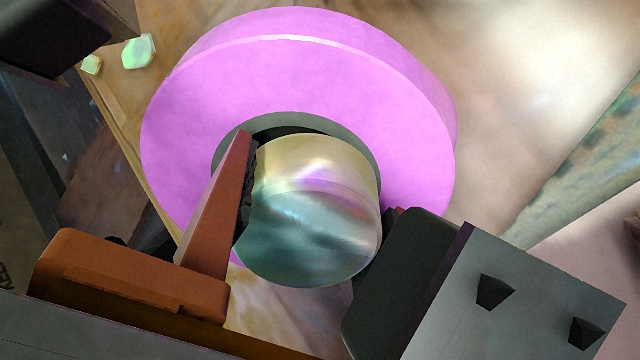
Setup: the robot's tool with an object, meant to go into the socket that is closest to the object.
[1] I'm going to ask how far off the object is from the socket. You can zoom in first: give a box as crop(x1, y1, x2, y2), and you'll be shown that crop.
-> crop(140, 40, 460, 360)
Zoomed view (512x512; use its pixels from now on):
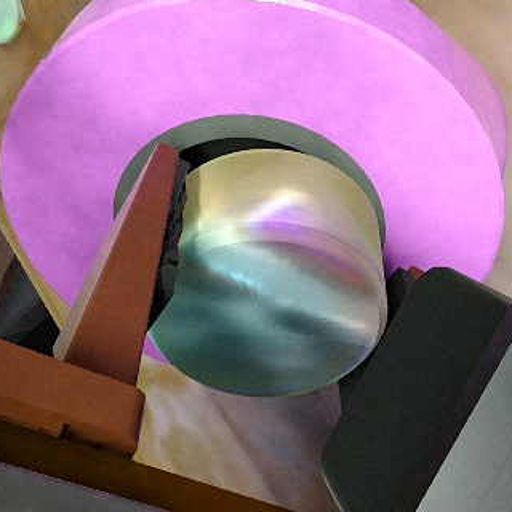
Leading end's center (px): [267, 244]
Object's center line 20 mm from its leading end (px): [263, 316]
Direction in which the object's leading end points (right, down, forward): [0.01, -0.65, 0.76]
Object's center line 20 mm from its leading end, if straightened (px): [255, 316]
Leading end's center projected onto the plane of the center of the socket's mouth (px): [268, 233]
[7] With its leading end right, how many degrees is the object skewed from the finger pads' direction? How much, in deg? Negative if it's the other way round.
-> 0
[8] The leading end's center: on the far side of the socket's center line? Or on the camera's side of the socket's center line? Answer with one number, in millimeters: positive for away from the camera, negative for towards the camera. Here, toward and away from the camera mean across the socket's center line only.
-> -2
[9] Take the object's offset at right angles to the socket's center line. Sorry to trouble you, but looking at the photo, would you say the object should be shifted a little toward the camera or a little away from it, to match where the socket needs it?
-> away
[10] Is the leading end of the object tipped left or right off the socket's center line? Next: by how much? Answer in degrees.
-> Left, 4°
